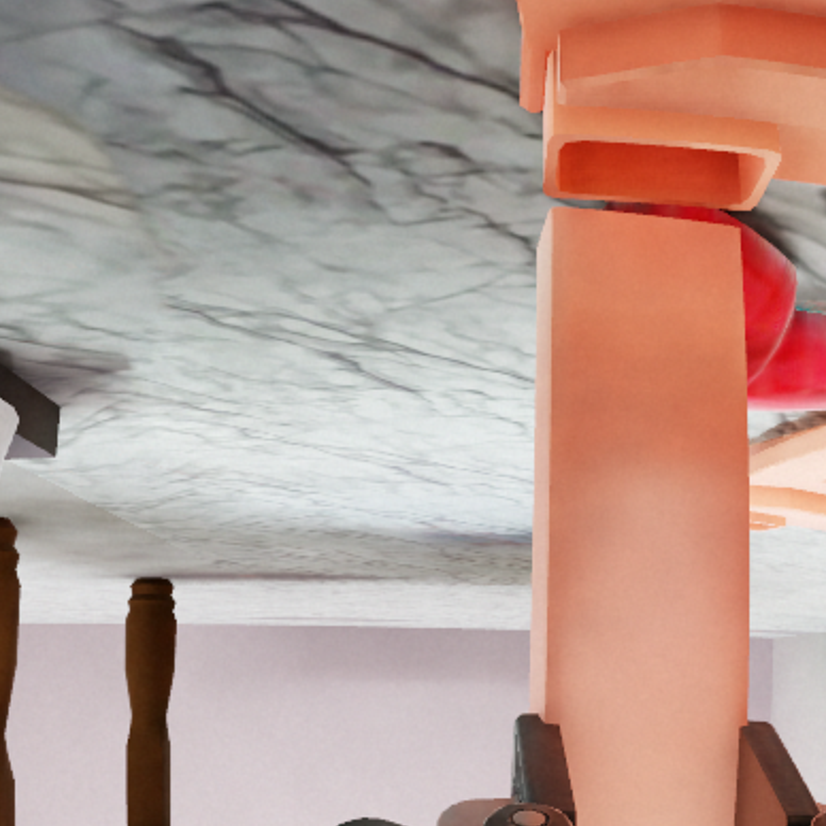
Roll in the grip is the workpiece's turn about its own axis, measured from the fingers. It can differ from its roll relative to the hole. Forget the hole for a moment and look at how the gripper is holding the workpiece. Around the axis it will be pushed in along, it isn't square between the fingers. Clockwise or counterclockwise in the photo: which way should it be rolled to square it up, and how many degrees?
counterclockwise, 3 degrees

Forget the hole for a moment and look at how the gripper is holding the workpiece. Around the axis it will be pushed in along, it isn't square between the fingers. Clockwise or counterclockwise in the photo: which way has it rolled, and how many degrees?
clockwise, 3 degrees

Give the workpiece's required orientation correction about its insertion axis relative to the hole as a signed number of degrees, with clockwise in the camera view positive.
-5°

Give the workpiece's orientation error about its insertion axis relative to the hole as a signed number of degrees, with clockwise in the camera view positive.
5°

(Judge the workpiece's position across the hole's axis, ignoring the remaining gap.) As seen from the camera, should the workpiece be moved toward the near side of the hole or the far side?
near

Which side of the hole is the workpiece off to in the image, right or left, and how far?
Left, 4 mm

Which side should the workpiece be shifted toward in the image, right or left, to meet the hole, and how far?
Right, 4 mm
